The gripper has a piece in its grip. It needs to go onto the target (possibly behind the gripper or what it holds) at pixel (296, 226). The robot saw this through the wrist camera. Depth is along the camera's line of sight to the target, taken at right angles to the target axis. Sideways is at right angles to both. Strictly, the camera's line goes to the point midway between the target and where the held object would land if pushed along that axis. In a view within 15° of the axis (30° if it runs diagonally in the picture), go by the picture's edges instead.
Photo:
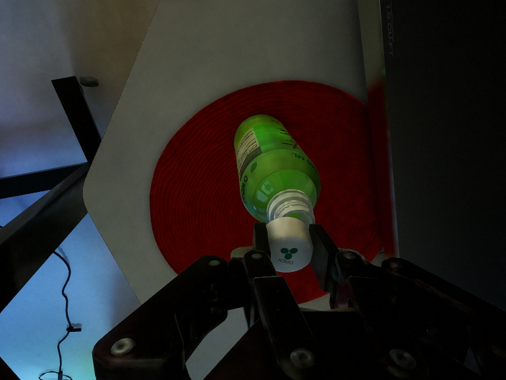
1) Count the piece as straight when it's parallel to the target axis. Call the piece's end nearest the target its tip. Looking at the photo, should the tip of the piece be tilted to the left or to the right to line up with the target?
To the left.
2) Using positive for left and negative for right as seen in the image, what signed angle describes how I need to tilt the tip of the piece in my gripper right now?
6°
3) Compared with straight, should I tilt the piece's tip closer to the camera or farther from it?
Farther from the camera.
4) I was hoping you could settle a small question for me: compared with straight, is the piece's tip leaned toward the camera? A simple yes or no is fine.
Yes
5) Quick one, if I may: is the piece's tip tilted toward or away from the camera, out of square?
Toward
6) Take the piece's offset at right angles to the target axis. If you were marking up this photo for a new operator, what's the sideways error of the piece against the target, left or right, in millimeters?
Left, 9 mm
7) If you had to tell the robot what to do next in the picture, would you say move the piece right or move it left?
I'd say move it right.
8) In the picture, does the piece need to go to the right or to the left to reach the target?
It needs to go to the right.
